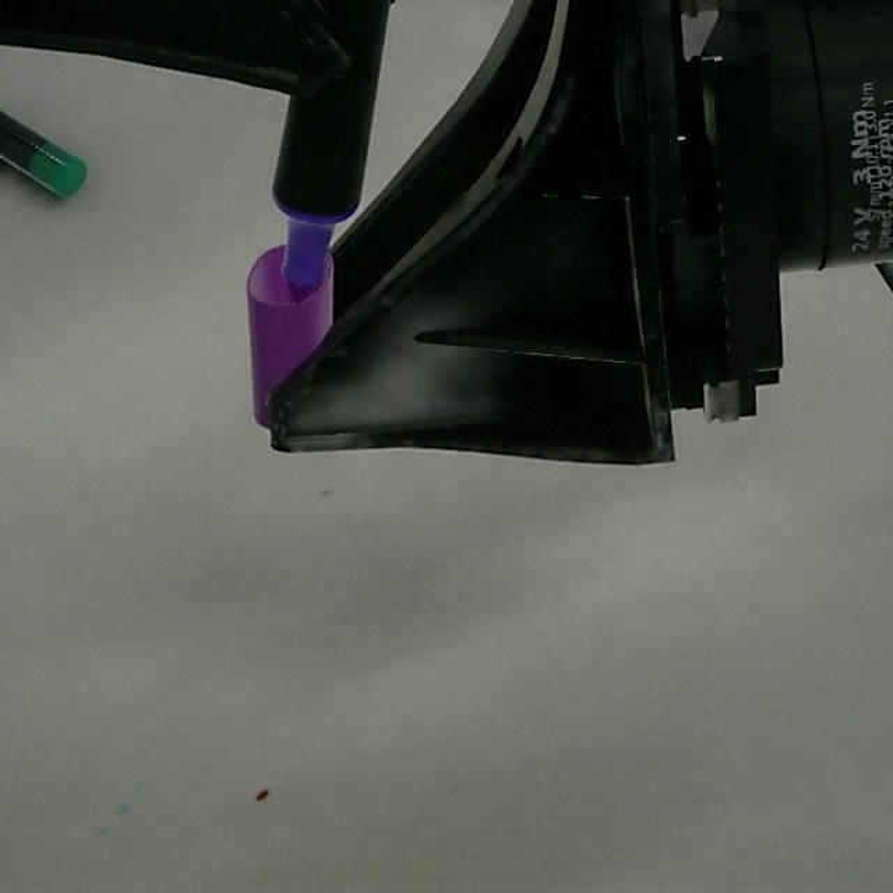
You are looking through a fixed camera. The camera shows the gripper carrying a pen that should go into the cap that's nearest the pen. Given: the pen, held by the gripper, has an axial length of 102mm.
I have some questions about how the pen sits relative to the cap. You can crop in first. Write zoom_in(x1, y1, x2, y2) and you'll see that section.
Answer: zoom_in(160, 190, 430, 460)
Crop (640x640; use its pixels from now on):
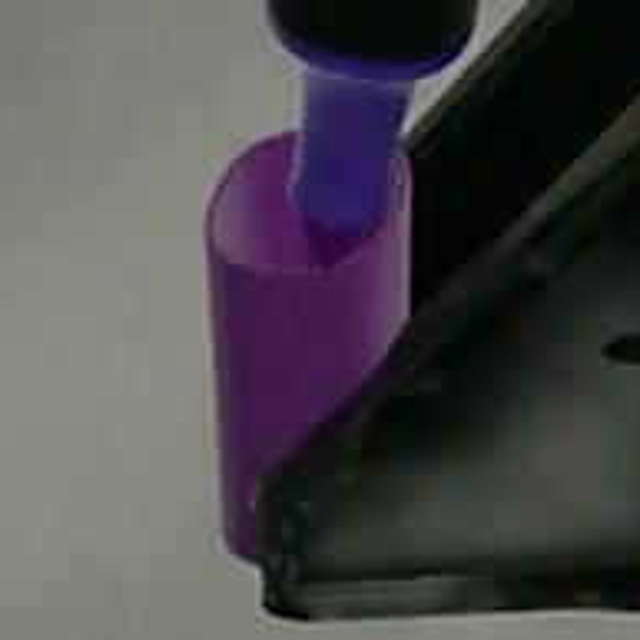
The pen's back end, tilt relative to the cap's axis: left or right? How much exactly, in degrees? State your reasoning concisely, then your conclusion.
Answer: Leading end at (325, 270)
20 mm back along its center line: (361, 61)
If it were straight, that would be at (319, 53)
The difference has a component of 41.8 px right
At about 12.43 px/mm, that's 41.8 / 12.43 = 3.4 mm
Its back end leans asin(3.4 / 20) = 10° that way, so its leading end points left
So: right, 10°
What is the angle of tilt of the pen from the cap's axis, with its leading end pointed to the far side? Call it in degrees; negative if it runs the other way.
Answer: +3
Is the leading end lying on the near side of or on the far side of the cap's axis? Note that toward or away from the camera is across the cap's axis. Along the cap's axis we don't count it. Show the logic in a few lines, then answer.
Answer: Leading end at (325, 270), cap at (307, 198)
Gap along the axis ≈ 2.3 mm
Pushed straight in, it lands at (326, 295)
Its miss has a component of 97.5 px to the near side
Scale that way ≈ 5.63 px/mm
Offset = 97.5 / 5.63 = 17.3 mm
So: near side
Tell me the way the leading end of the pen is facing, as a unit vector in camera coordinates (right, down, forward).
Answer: [-0.18, 0.82, 0.55]
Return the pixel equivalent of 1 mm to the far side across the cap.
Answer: 5.5
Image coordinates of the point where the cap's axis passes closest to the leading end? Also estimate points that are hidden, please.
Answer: (306, 174)
